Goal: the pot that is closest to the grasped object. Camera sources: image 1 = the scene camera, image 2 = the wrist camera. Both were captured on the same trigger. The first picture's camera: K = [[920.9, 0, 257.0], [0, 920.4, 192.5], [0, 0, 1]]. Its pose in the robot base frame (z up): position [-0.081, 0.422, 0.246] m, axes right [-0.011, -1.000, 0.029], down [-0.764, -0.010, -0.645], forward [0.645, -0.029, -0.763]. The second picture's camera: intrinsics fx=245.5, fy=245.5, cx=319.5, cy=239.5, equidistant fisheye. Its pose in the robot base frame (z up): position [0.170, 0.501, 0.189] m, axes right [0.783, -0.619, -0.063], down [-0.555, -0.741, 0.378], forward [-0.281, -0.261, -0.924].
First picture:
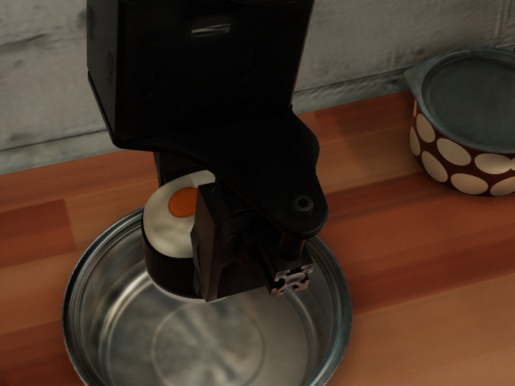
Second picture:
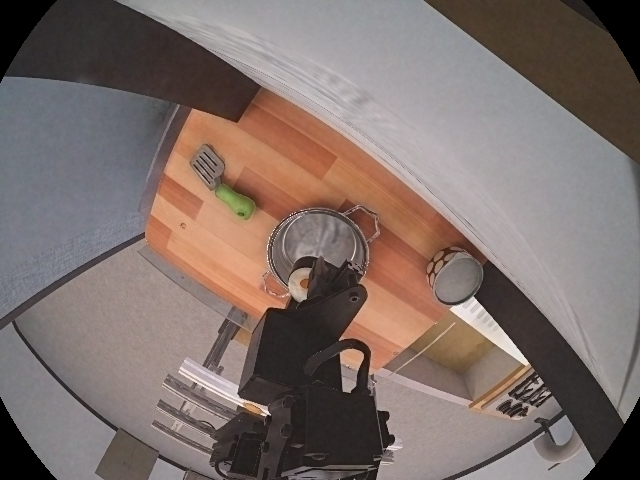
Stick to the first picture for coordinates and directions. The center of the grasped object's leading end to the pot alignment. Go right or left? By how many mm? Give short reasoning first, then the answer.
Leading end at (205, 259), pot at (207, 303)
Gap along the axis ≈ 26.4 mm
Pushed straight in, it lands at (206, 304)
Its miss has a component of 1.2 px left
Scale that way ≈ 2.94 px/mm
Offset = 1.2 / 2.94 = 0.4 mm
Final answer: right, 0.4 mm
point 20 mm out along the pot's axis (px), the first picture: (206, 269)
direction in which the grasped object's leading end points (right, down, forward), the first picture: [-0.04, 0.64, 0.77]
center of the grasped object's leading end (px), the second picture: (314, 272)
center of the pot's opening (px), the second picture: (317, 258)
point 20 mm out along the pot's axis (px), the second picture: (315, 268)
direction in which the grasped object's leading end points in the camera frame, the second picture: [0.07, -0.39, 0.92]
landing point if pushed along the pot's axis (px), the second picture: (316, 258)
